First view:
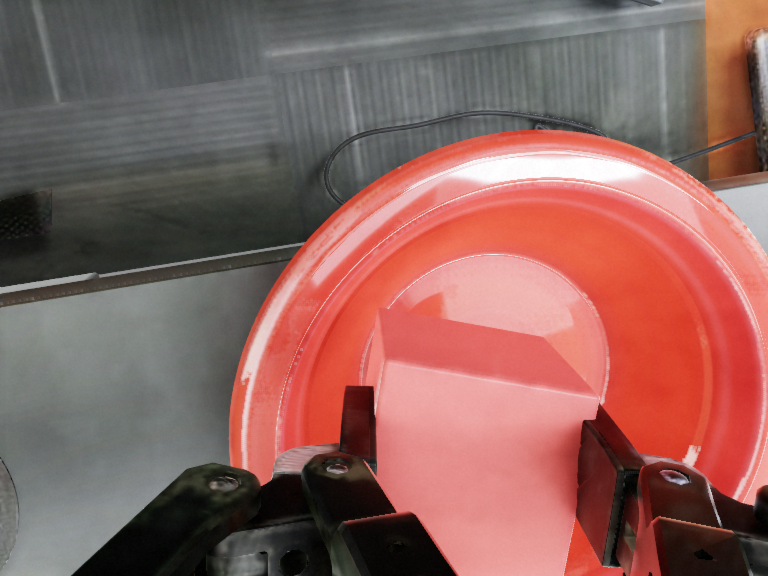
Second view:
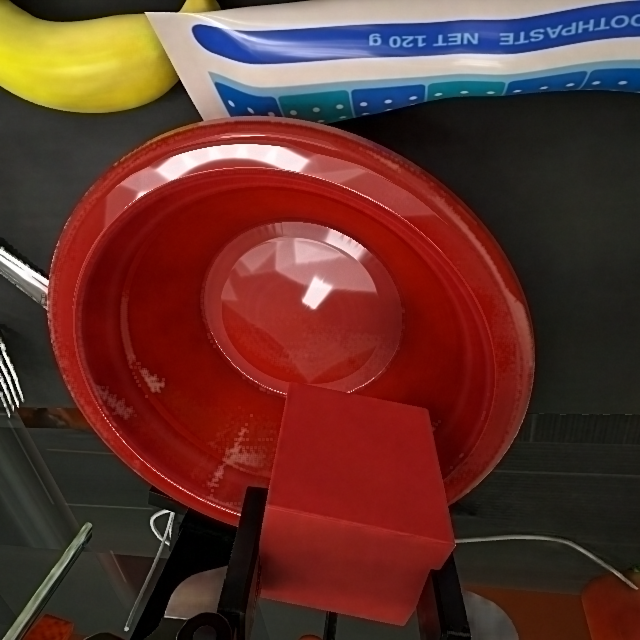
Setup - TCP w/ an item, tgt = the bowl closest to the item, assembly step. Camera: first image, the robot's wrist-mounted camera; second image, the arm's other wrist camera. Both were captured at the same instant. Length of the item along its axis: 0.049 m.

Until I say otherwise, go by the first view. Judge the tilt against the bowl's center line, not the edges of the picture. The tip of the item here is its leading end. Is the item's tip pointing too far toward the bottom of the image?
Yes

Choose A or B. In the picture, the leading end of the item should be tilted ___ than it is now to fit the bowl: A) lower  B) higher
B

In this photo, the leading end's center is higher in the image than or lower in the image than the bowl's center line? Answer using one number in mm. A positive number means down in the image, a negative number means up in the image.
-15.7

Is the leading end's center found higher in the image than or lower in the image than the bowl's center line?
higher

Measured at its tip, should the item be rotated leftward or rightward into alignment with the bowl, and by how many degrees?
Leftward, 6°

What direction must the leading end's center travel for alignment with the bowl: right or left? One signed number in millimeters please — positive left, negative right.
-28.2

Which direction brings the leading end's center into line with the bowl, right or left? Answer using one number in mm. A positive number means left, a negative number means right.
-28.2

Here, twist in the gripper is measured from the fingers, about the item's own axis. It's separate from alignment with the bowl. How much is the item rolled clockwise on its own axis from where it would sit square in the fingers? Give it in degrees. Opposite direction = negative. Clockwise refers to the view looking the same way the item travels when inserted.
8
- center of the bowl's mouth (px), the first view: (533, 437)
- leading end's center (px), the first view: (447, 402)
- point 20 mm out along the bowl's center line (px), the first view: (558, 469)
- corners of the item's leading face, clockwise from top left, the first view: (378, 306), (549, 337), (513, 493), (347, 465)
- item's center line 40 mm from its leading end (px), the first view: (470, 459)
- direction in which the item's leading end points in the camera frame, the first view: [-0.04, -0.16, 0.99]
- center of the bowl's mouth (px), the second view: (272, 384)
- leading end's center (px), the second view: (345, 441)
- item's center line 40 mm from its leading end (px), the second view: (342, 549)
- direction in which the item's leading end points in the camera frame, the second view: [0.07, -0.55, 0.83]
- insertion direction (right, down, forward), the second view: [0.16, -0.48, 0.86]
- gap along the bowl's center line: 7.1 mm
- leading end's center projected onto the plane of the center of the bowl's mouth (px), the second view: (347, 427)
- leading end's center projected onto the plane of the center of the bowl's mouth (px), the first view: (441, 392)

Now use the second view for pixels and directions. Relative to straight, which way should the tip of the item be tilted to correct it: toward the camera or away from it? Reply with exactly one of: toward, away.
away

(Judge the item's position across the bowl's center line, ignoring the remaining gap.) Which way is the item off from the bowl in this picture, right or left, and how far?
Right, 30.9 mm

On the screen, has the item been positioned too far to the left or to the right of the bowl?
It has been positioned too far to the right.
